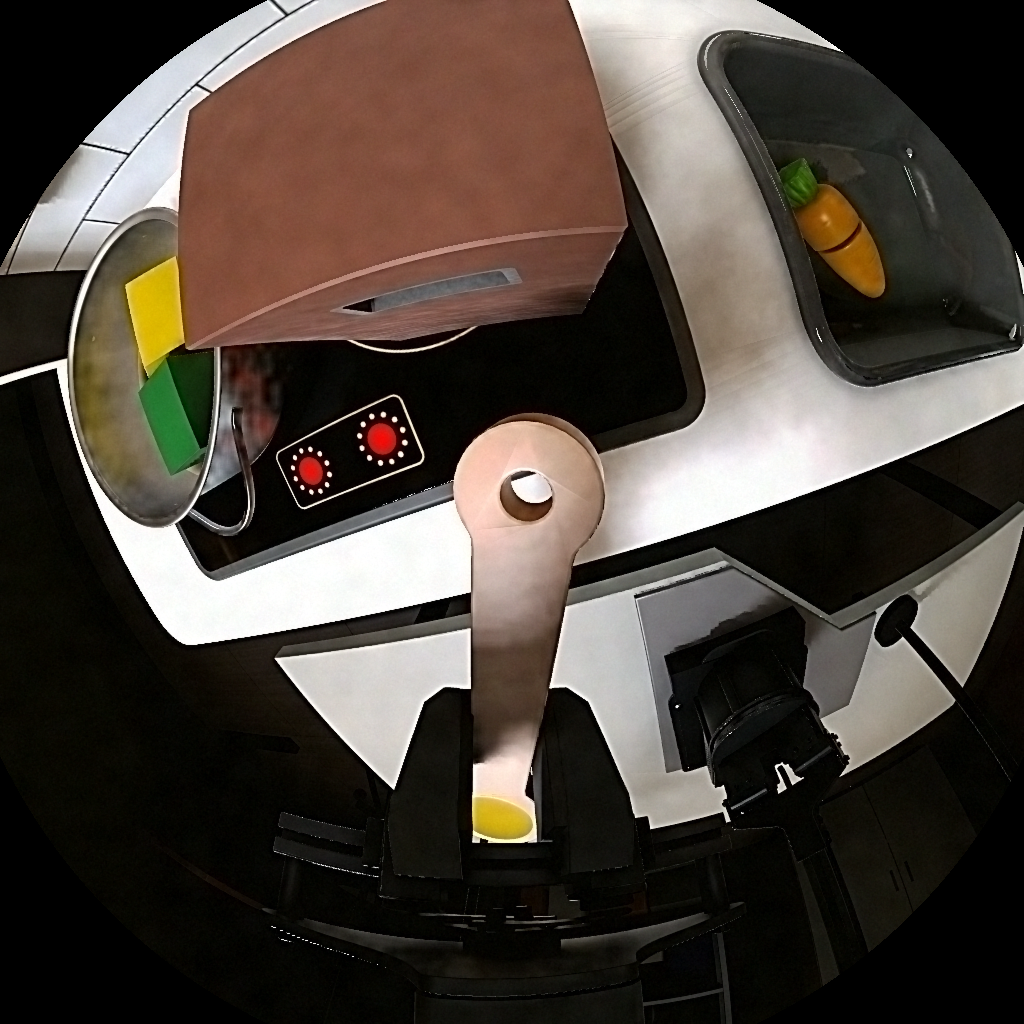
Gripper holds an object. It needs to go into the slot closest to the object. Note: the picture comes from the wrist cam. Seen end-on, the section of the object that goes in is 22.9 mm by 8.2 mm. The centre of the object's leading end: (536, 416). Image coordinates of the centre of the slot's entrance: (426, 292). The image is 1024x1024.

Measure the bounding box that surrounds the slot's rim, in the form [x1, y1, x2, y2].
[340, 270, 510, 312]
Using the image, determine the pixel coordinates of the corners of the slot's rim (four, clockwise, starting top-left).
(340, 308), (500, 270), (510, 283), (371, 312)
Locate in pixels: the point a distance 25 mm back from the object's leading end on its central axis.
(523, 564)
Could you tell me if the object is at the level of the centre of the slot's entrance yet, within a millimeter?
No
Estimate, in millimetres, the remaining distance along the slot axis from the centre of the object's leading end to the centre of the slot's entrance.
22 mm
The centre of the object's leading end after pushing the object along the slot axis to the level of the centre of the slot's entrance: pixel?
(518, 267)
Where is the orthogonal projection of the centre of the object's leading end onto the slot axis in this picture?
(446, 421)
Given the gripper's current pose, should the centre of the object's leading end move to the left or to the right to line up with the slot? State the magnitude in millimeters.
Left, 14 mm
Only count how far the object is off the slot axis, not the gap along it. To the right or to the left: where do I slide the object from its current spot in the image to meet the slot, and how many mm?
To the left, 14 mm
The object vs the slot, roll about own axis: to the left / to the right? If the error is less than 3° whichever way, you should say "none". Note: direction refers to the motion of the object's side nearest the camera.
Left
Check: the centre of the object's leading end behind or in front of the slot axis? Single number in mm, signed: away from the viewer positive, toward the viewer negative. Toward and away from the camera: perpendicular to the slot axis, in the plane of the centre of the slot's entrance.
-9
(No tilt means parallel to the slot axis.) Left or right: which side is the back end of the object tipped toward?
Left
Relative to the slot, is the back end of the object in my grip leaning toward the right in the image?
No
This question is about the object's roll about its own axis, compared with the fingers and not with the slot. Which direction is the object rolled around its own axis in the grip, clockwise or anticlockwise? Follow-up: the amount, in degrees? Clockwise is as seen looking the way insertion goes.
Anticlockwise, 14°
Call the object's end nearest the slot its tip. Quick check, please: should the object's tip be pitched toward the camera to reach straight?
No
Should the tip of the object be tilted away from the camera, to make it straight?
Yes
